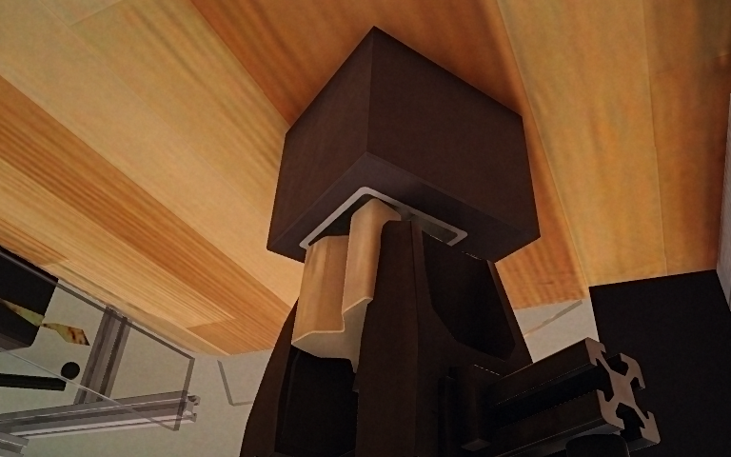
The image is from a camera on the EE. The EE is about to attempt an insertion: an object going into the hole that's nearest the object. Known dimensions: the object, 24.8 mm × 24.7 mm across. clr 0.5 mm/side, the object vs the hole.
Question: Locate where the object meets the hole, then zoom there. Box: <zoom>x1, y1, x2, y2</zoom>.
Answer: <zoom>250, 110, 560, 420</zoom>
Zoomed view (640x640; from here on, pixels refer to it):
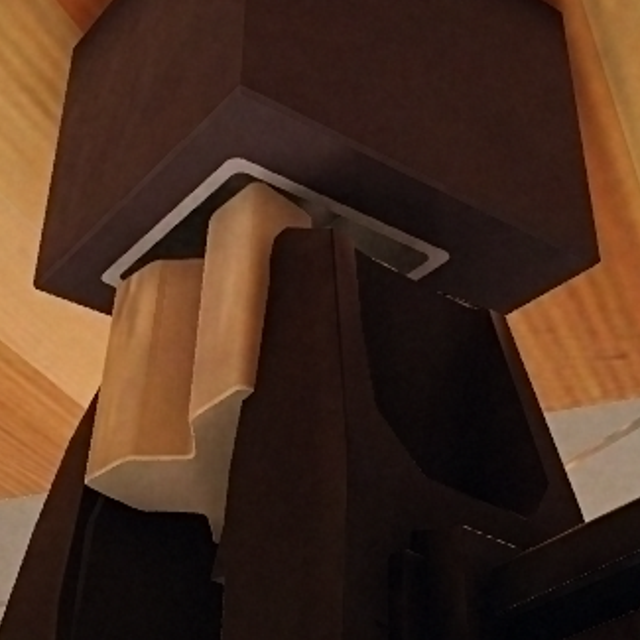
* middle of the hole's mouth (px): (269, 268)
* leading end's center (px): (266, 287)
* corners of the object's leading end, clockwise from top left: (110, 287), (257, 176), (427, 288), (275, 378)
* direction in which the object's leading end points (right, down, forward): [0.06, -0.75, 0.66]
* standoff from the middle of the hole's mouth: 2.8 mm
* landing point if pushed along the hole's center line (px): (267, 266)
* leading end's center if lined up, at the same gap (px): (269, 289)

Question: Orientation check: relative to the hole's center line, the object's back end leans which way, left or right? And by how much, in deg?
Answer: left, 1°

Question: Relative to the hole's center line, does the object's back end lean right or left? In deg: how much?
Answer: left, 1°

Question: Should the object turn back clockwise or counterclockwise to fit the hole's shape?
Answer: counterclockwise

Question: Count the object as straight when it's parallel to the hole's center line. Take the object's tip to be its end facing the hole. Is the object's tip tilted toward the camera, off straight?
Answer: No.

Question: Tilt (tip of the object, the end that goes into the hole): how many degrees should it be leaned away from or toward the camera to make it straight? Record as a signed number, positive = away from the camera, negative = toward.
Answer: -7°
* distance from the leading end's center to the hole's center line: 0.5 mm
